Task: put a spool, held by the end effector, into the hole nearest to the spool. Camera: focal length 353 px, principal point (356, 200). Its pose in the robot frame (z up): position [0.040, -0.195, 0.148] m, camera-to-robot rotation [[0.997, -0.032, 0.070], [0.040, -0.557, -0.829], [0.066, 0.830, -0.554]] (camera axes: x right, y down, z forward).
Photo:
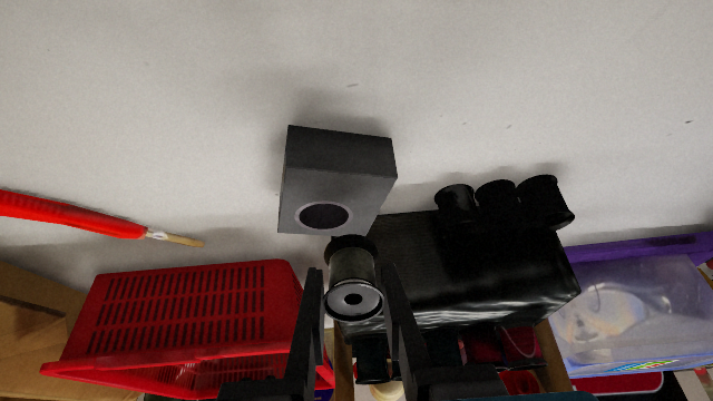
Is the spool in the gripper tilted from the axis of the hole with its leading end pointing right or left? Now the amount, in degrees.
1 deg right
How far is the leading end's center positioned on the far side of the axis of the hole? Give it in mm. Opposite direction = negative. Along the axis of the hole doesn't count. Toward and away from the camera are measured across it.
-10
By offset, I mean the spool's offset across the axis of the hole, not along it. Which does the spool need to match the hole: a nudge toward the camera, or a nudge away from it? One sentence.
It needs a nudge away from the camera.
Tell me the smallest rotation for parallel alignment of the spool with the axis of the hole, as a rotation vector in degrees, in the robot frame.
[19, 2, 0]
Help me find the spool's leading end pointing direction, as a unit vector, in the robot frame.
[0.03, -0.33, -0.94]
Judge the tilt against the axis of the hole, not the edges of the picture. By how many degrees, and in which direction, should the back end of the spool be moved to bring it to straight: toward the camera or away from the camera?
19°, away from the camera
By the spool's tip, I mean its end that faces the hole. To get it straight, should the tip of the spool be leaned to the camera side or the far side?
Lean it 19° to the camera side.
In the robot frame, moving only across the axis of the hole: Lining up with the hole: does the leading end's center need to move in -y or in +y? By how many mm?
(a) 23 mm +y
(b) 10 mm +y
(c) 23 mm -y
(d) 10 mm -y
d
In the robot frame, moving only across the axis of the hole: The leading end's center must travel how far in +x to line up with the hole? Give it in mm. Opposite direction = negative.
-15
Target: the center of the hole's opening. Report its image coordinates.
(324, 217)
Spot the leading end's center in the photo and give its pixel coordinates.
(351, 254)
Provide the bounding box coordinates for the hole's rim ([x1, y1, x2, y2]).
[298, 203, 348, 229]
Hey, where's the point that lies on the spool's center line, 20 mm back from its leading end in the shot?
(352, 281)
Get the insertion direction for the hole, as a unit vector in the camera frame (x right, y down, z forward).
[-0.07, -0.83, 0.55]
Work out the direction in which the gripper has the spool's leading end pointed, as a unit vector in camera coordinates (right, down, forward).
[-0.05, -0.60, 0.80]
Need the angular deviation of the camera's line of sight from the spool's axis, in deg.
46
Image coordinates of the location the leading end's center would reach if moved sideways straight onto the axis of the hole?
(324, 262)
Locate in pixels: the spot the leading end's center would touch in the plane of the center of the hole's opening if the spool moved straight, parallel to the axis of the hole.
(348, 207)
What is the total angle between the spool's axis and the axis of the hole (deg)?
19
